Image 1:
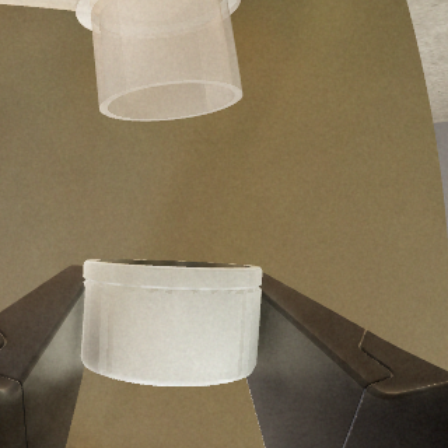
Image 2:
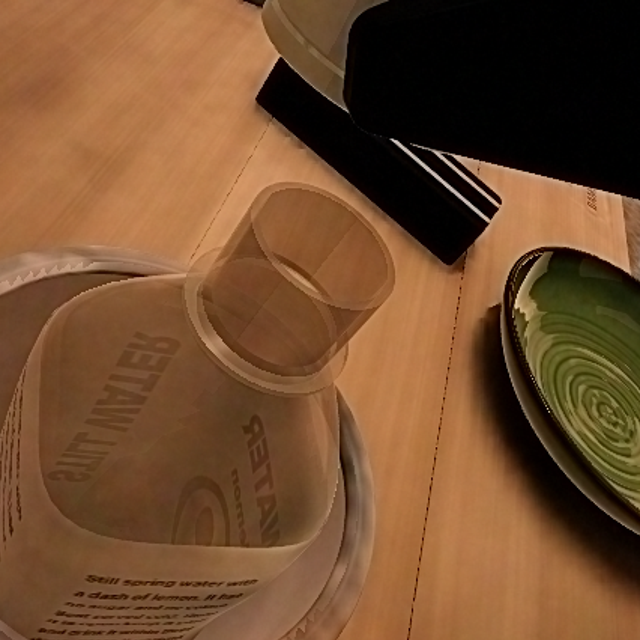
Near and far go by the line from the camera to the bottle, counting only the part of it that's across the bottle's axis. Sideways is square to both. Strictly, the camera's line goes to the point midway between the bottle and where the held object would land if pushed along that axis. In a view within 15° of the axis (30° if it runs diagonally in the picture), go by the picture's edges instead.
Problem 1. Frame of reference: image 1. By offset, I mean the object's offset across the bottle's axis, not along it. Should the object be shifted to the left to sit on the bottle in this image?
No
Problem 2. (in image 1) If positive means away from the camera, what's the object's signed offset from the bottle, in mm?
+8.0 mm
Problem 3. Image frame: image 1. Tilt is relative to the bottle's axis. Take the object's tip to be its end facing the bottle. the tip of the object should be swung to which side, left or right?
left
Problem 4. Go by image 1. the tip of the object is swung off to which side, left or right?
right
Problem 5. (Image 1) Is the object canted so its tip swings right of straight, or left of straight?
Right
